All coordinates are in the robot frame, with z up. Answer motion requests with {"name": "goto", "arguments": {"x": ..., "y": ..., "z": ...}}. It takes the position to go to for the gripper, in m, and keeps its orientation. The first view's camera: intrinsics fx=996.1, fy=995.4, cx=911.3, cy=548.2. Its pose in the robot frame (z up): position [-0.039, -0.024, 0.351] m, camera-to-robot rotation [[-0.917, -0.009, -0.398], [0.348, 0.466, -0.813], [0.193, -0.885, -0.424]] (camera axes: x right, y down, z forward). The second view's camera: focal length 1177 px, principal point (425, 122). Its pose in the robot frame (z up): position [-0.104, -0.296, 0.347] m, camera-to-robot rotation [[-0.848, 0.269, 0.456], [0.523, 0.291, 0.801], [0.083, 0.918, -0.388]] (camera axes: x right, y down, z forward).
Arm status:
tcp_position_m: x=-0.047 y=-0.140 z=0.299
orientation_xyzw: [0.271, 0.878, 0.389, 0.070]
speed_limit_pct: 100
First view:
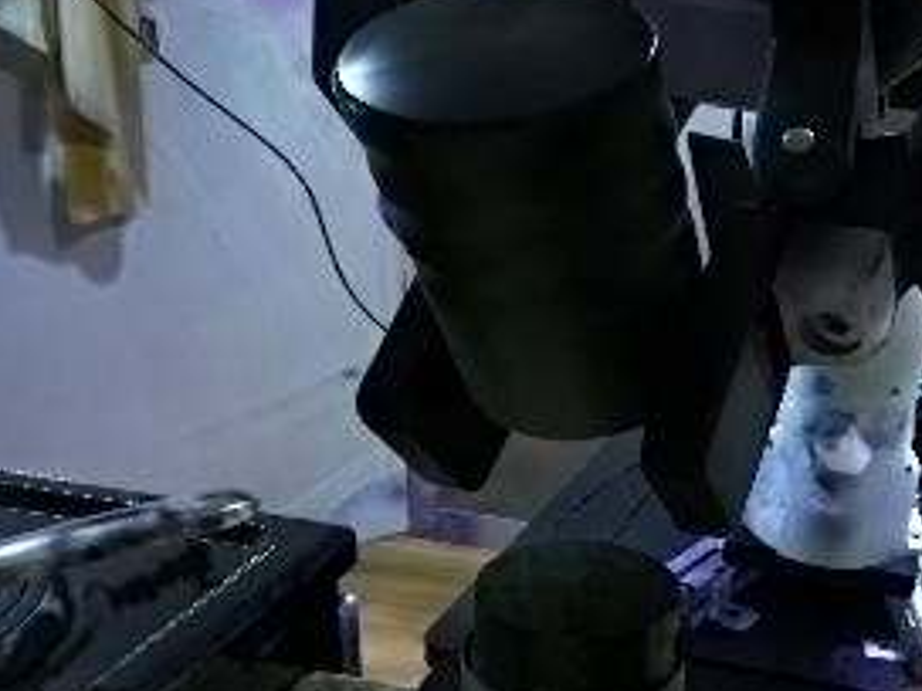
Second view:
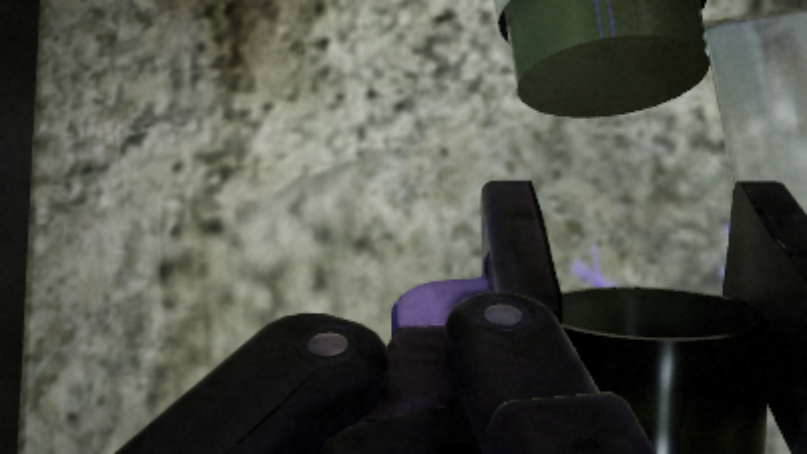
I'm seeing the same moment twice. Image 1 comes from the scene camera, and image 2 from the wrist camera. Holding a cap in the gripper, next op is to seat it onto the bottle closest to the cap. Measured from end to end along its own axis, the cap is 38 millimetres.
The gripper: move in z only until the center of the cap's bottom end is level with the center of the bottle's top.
{"name": "goto", "arguments": {"x": -0.047, "y": -0.140, "z": 0.266}}
